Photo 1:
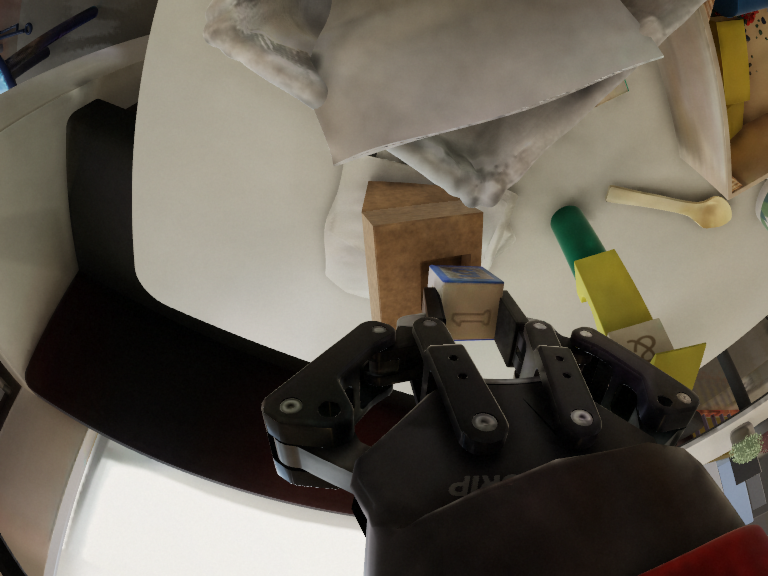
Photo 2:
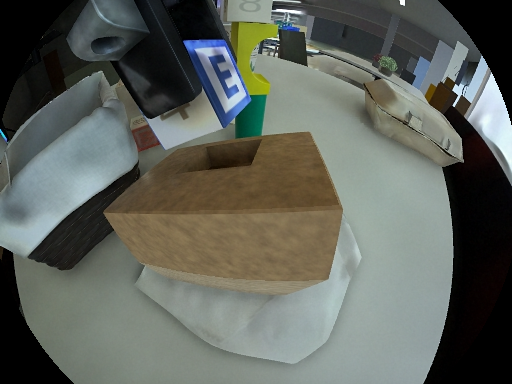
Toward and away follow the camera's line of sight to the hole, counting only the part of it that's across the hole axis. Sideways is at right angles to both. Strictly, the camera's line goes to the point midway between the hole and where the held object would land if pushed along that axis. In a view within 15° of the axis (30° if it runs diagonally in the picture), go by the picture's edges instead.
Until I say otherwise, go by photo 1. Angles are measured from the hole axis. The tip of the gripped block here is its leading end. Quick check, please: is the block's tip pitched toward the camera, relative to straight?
No
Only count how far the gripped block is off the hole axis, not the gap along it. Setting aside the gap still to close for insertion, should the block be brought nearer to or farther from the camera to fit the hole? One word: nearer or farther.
farther
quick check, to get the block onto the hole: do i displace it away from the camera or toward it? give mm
away from the camera, 2 mm
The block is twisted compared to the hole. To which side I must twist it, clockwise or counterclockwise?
Counterclockwise
